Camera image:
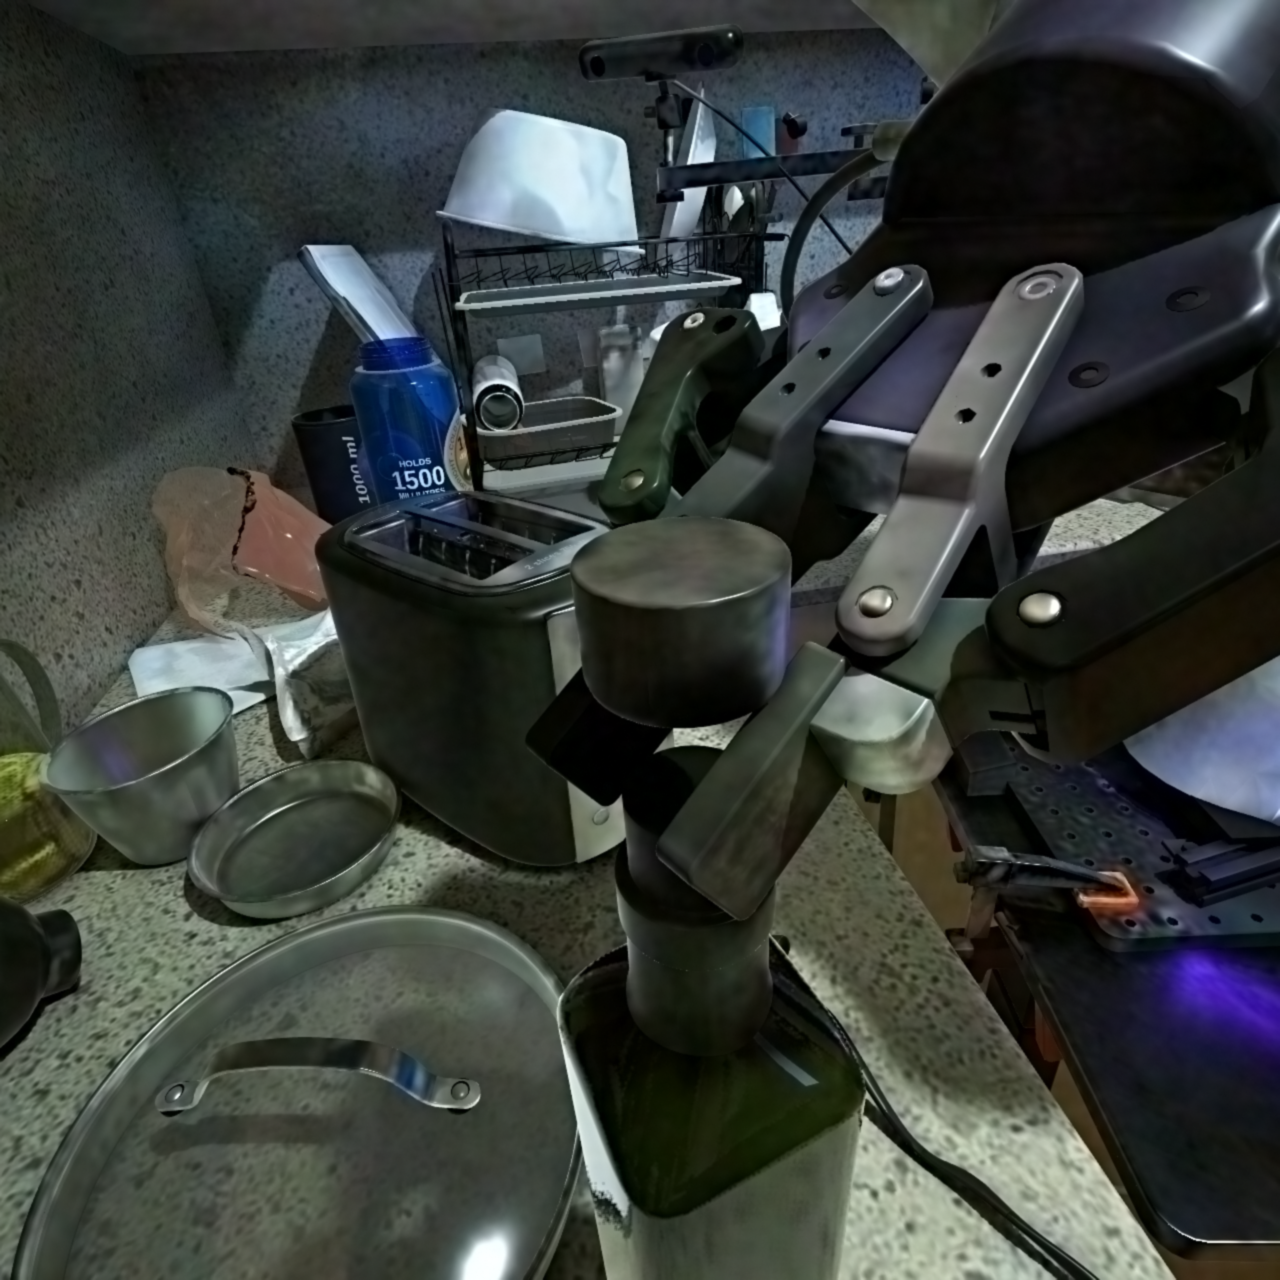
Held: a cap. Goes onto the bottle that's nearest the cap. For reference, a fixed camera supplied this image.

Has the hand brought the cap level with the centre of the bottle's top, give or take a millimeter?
No

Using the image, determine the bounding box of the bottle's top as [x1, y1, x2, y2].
[621, 743, 763, 839]

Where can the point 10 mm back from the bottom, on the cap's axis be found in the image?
[682, 612]

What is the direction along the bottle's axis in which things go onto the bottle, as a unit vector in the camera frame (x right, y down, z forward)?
[0.06, 0.87, 0.49]

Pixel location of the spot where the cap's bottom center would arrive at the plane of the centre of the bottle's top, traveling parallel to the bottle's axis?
[690, 809]

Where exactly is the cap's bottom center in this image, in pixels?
[684, 671]

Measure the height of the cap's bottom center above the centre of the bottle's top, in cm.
2.72

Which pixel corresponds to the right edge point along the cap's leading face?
[785, 667]

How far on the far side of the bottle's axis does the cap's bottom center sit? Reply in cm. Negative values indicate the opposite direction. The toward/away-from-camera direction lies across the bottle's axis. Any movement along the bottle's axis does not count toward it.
-0.55

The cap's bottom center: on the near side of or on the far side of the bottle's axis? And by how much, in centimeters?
0.55 cm to the near side

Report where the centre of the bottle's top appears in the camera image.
[692, 787]
